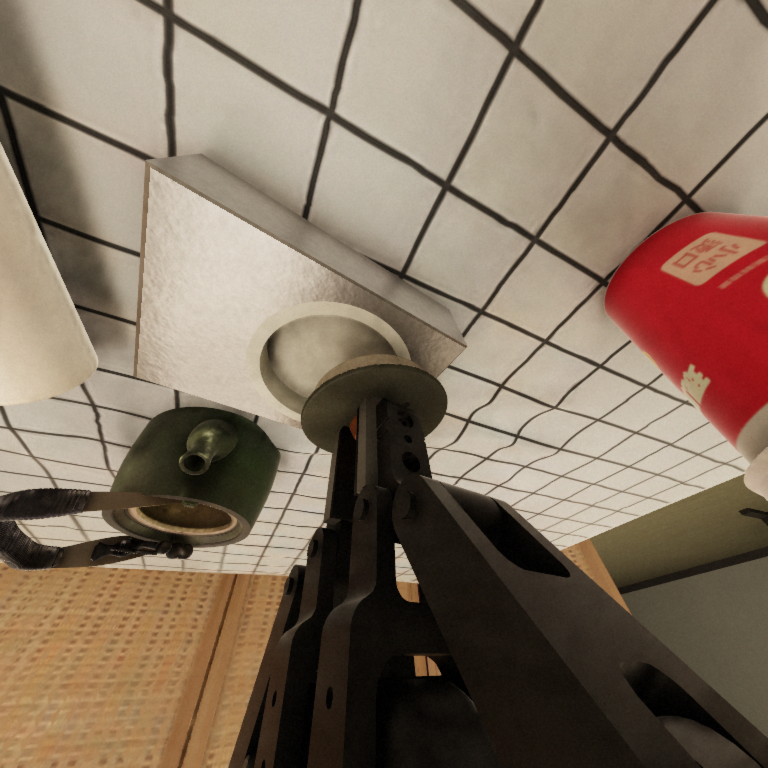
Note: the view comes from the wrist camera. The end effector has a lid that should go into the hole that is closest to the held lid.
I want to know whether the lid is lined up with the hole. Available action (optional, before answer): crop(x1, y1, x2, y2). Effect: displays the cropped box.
crop(150, 200, 520, 570)
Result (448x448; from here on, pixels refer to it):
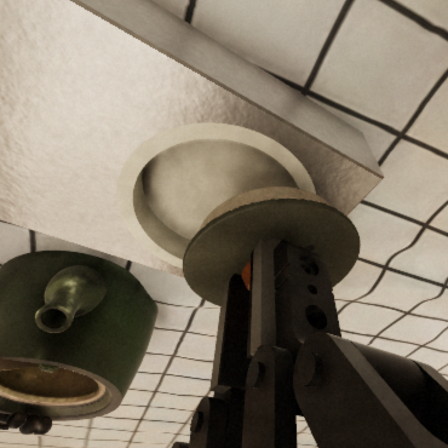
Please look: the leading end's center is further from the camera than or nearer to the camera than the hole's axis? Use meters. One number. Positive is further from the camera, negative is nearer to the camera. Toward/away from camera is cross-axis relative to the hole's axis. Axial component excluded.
0.0035
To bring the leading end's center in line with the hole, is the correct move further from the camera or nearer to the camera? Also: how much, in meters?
0.0035 m nearer
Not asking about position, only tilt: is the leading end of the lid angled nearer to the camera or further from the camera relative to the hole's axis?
nearer
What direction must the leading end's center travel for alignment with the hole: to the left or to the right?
left
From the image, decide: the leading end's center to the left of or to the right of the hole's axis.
right
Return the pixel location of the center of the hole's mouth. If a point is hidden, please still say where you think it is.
(220,214)
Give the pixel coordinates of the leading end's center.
(269,238)
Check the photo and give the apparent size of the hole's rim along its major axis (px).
171
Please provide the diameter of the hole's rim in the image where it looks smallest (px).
128
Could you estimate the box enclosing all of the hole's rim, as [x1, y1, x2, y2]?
[132, 138, 302, 268]
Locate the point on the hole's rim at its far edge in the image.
(221,268)
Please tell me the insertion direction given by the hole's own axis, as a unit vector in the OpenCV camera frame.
[-0.05, -0.67, 0.74]
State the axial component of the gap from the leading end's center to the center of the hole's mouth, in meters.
0.0085
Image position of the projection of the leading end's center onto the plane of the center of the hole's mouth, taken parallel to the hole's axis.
(269,223)
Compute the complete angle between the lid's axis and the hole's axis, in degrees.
8
